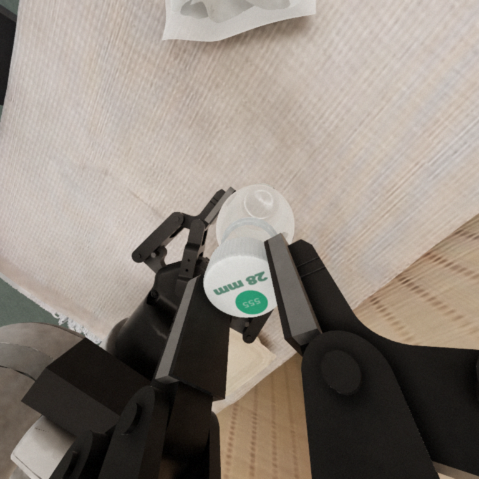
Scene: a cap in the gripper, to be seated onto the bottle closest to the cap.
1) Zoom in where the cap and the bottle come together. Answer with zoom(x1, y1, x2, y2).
zoom(190, 210, 310, 330)
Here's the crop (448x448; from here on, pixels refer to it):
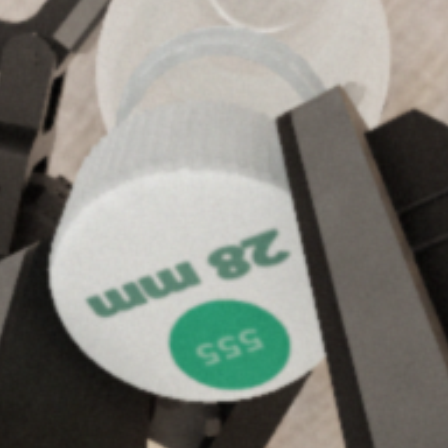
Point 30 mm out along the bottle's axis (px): [171, 335]
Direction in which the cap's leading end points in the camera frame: [0.08, -0.44, 0.89]
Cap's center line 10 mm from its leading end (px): [198, 276]
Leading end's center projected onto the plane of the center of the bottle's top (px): [209, 199]
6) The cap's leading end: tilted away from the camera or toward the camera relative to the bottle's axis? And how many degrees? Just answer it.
Toward, 7.5°
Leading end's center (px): [204, 219]
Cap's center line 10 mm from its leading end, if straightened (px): [192, 264]
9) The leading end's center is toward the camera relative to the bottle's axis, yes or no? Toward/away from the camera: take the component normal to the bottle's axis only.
No
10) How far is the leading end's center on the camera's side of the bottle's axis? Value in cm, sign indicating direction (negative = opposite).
-0.23
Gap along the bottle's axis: 0.52 cm
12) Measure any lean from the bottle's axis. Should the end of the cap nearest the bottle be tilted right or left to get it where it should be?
right
